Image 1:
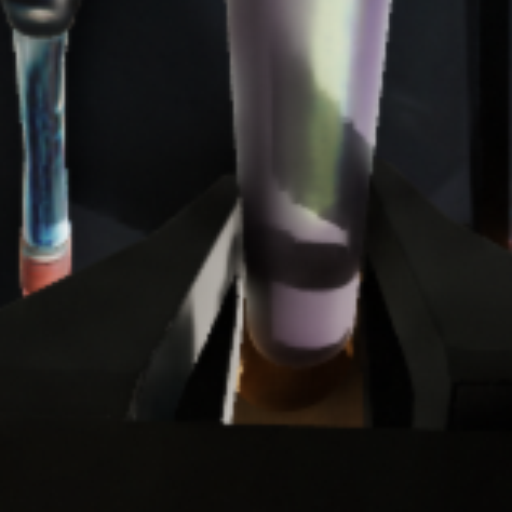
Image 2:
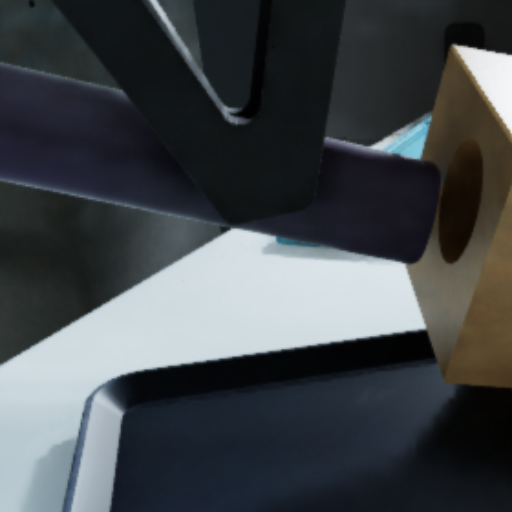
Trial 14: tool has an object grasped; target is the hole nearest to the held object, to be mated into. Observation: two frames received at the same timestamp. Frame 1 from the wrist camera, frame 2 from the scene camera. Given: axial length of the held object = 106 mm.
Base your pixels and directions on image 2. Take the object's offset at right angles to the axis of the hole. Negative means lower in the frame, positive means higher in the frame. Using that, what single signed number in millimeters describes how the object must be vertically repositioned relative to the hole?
+2.8 mm
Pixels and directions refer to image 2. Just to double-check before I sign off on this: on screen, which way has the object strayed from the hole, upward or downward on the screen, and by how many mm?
Downward, 2.8 mm
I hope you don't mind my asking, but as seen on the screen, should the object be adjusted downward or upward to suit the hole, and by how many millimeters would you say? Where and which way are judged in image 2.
Upward, 2.8 mm
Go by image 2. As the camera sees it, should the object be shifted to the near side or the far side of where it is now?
the near side
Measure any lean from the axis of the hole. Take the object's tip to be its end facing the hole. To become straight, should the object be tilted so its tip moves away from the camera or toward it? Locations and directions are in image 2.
It should be tilted so its tip moves away from the camera.
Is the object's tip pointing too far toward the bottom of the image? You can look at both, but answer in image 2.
Yes
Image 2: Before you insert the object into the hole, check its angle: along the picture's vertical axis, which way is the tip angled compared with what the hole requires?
Down
